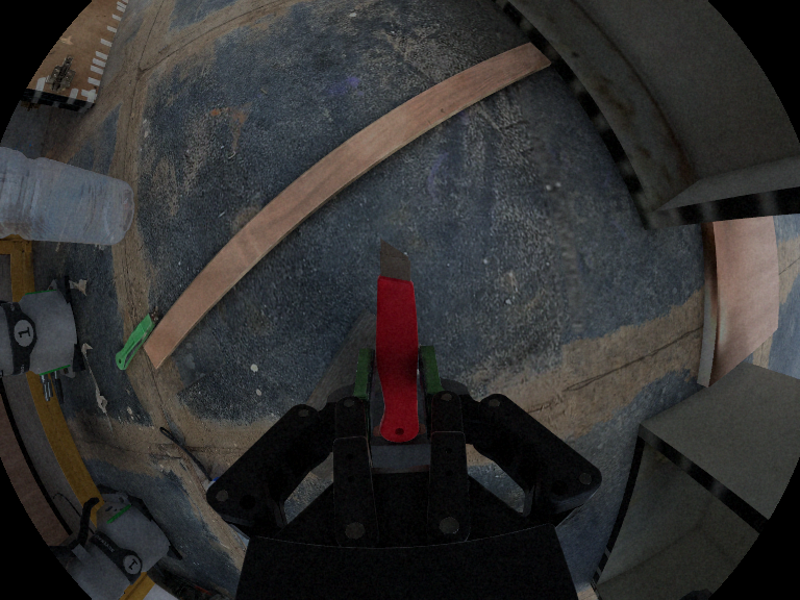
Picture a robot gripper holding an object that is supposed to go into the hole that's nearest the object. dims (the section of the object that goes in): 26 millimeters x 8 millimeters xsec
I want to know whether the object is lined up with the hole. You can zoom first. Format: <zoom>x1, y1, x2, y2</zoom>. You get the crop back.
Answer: <zoom>330, 280, 510, 460</zoom>
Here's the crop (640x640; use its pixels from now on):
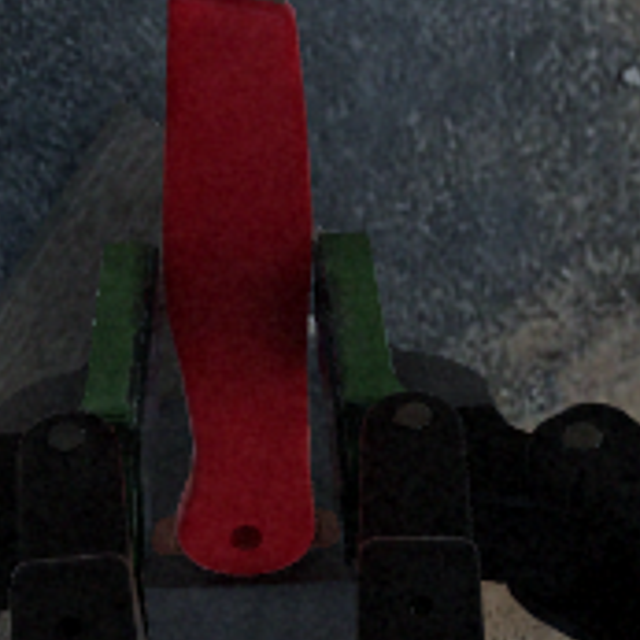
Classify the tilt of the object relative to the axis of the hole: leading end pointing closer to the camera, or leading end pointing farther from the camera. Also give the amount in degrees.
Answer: Farther, 23°
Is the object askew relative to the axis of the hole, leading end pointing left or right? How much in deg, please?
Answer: Left, 1°
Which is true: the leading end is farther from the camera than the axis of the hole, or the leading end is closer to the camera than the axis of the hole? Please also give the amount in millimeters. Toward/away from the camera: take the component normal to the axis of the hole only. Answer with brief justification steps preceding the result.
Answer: Leading end at [246, 563], hole at [245, 531]
Gap along the axis ≈ 0.9 mm
Pushed straight in, it lands at [247, 567]
Its miss has a component of 35.6 px closer to the camera
Scale that way ≈ 2.45 px/mm
Offset = 35.6 / 2.45 = 14.5 mm
Answer: Closer, 14.5 mm
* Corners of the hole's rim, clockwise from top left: [172, 518], [320, 511], [323, 543], [167, 550]
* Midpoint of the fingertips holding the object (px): [238, 299]
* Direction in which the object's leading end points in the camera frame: [0.02, 0.88, 0.47]
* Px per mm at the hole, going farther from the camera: 2.3
